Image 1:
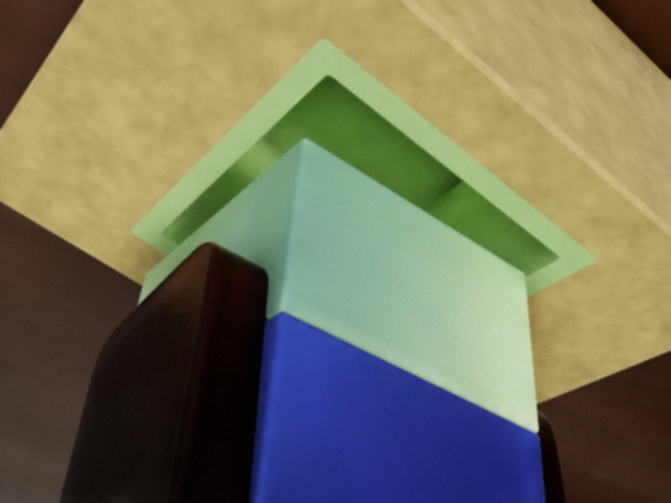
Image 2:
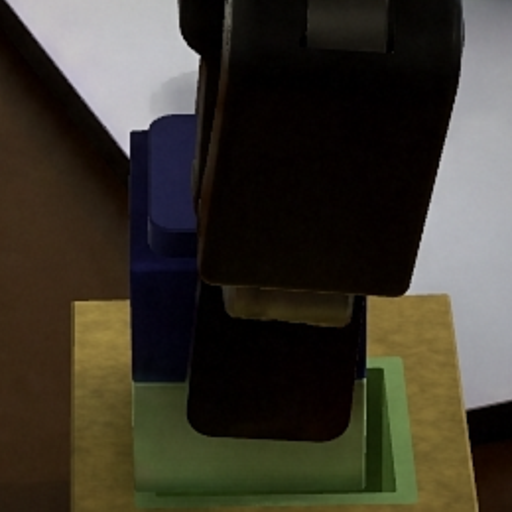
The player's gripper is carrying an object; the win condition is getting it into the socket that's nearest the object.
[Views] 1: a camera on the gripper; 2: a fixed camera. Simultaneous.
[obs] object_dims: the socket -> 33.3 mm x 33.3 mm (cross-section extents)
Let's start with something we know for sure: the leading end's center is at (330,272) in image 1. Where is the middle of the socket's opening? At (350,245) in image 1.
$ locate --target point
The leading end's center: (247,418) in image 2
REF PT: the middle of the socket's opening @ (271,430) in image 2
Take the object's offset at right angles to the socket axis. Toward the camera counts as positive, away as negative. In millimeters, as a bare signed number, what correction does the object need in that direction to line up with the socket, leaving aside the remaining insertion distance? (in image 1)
3
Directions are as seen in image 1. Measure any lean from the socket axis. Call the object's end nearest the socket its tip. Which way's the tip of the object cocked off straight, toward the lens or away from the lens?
Toward
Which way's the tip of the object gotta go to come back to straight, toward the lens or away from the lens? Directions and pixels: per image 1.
Away
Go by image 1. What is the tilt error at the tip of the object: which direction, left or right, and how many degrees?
Left, 7°
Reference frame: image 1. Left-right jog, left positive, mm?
-2 mm
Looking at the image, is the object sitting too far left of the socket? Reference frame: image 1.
Yes
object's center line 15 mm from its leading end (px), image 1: (319,388)
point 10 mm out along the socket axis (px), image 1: (334,312)
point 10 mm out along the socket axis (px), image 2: (271,370)
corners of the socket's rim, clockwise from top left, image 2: (151,371), (383,367), (396,492), (155,497)
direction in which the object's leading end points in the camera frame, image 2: [0.03, 0.81, 0.59]
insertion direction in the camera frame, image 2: [0.02, 0.88, 0.47]
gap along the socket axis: 2 mm
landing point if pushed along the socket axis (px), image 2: (247,432)
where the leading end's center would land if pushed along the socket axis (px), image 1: (333,258)
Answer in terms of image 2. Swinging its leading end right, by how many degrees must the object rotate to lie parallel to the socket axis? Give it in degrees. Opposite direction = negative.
0
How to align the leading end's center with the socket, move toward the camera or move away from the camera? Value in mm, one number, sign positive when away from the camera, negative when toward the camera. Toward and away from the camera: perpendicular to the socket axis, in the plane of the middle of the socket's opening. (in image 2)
0
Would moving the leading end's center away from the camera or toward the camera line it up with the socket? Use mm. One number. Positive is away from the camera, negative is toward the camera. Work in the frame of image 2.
0
